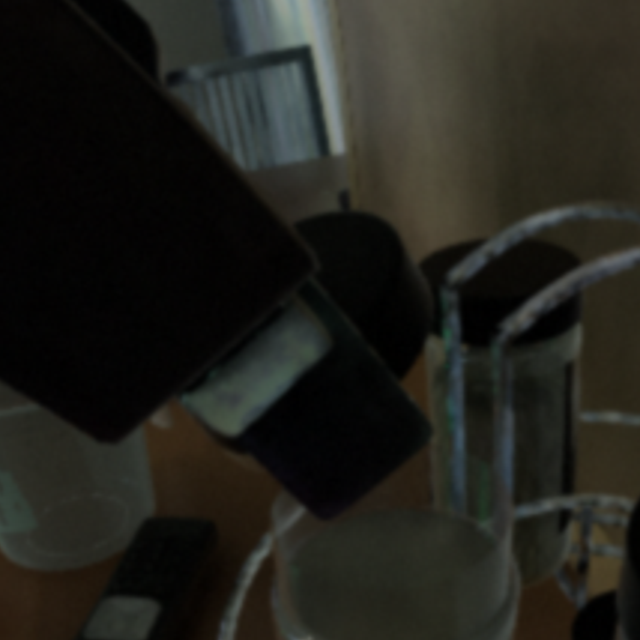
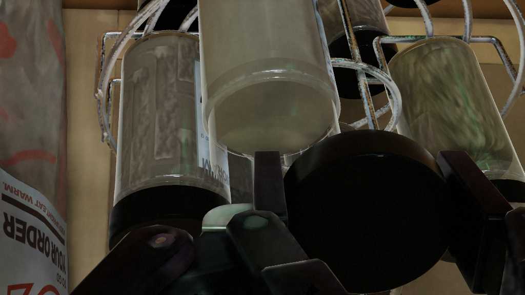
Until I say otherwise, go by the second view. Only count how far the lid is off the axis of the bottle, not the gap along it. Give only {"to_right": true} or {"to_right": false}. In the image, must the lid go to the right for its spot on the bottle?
{"to_right": false}

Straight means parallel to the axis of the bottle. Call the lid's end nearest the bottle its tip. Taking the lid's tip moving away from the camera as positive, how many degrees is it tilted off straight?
24°

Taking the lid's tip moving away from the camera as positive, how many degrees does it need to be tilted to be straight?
-24°

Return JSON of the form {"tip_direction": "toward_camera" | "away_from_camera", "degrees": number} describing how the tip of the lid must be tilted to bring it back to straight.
{"tip_direction": "toward_camera", "degrees": 24}

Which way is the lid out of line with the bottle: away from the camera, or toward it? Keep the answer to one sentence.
It is out of line toward the camera.

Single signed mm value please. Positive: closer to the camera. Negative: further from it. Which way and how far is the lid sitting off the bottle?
1.4

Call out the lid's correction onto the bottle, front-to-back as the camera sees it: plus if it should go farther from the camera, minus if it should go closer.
+1.4 mm
